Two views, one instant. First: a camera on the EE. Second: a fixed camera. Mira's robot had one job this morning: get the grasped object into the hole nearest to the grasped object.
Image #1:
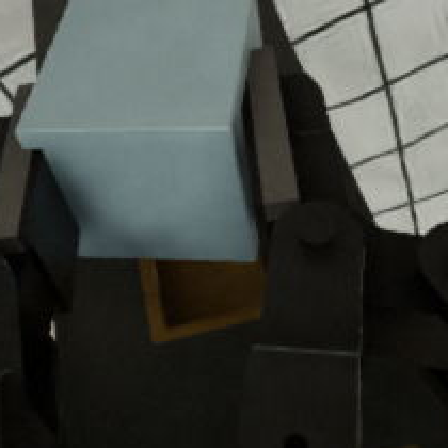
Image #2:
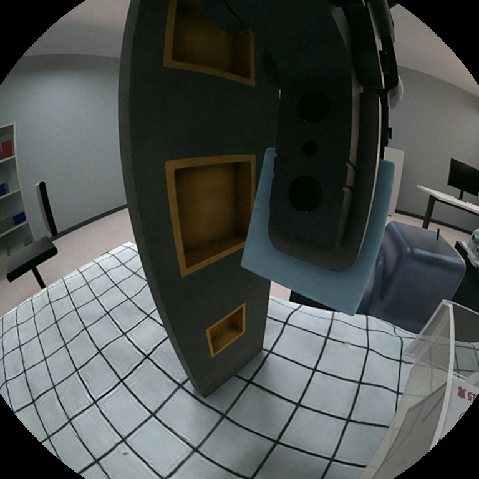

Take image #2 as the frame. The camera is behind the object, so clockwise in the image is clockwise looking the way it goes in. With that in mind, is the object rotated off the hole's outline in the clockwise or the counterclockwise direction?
It's rotated off in the clockwise direction.

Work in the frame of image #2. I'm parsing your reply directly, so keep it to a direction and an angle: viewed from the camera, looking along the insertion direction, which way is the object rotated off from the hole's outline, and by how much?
clockwise 20°

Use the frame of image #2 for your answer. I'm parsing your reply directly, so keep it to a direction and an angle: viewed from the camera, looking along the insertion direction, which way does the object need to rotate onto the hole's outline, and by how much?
counterclockwise 20°

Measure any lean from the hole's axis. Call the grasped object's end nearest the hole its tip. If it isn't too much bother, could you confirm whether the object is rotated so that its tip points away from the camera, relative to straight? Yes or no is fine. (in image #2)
No

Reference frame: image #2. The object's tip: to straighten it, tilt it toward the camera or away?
Away, by 2°.

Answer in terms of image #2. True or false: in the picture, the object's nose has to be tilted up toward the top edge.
True

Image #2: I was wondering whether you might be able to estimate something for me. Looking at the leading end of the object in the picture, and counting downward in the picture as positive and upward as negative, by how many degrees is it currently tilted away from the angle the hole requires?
+2°

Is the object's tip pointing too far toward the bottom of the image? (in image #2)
Yes

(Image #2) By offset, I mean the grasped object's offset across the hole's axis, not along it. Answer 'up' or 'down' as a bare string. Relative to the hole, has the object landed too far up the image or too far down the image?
up

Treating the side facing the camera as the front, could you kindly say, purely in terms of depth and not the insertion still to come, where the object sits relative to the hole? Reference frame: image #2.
Behind it
